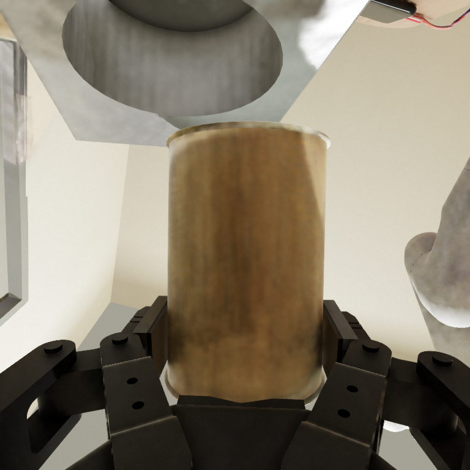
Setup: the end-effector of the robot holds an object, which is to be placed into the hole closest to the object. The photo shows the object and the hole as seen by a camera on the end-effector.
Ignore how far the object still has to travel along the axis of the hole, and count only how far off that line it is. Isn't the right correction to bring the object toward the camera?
Yes
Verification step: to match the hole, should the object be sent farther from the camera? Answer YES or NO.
NO
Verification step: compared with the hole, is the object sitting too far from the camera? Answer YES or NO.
YES
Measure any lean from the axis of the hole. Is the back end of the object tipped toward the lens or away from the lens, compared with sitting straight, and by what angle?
Away from the lens, 10.3°
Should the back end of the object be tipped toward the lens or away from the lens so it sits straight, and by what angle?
Toward the lens, 10.3°
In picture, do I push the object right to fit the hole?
No
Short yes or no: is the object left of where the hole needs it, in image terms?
No
